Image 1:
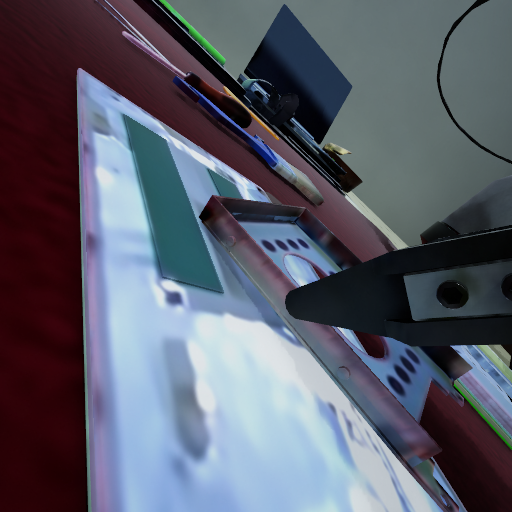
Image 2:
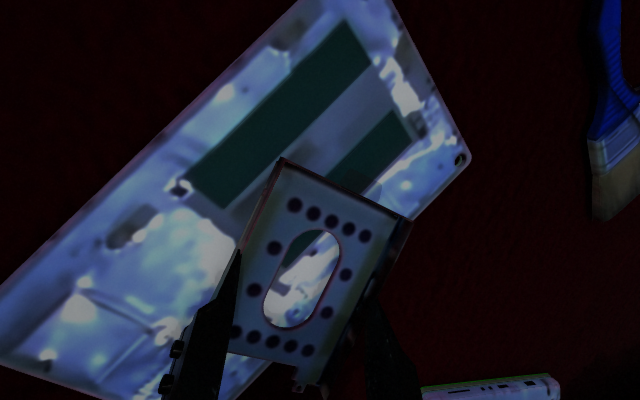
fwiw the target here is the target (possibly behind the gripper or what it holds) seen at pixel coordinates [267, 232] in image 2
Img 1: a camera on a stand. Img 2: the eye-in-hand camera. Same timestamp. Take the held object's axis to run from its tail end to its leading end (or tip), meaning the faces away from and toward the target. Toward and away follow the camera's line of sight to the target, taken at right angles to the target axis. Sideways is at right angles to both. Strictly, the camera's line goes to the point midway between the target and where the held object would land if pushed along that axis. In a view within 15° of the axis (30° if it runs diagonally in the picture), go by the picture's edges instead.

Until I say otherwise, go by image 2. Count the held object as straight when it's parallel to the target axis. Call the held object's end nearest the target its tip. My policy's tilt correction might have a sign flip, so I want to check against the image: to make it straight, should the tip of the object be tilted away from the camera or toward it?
The tip should be tilted toward the camera.
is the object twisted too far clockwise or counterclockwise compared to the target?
counterclockwise
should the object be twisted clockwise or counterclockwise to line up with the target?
clockwise
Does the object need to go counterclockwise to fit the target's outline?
No
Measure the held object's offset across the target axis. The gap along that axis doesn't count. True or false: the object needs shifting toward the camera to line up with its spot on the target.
True
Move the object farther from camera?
No
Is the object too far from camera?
Yes
